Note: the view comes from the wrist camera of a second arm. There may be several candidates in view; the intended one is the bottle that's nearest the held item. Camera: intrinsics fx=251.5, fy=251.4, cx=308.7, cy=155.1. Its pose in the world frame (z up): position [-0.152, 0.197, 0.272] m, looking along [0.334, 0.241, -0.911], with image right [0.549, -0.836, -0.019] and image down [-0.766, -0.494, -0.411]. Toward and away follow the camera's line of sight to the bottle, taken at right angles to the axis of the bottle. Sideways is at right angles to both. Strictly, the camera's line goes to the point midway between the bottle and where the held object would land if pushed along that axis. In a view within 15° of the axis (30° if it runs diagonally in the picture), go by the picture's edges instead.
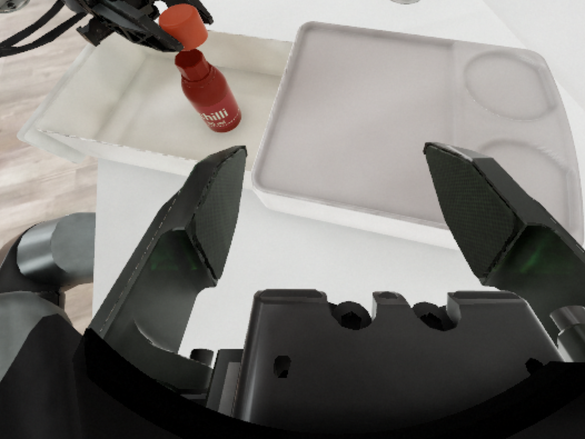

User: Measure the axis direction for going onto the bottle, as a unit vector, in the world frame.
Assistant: [0.00, 0.00, -1.00]

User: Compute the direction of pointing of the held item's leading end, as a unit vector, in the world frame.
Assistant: [-0.02, -0.10, -0.99]

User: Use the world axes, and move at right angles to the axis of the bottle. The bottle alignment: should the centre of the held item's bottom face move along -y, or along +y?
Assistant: +y
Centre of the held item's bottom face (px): [190, 38]
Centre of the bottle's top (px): [188, 58]
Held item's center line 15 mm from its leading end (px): [180, 21]
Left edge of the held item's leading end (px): [172, 46]
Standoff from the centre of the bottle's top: 17 mm
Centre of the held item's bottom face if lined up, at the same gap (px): [179, 42]
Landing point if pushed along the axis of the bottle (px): [198, 54]
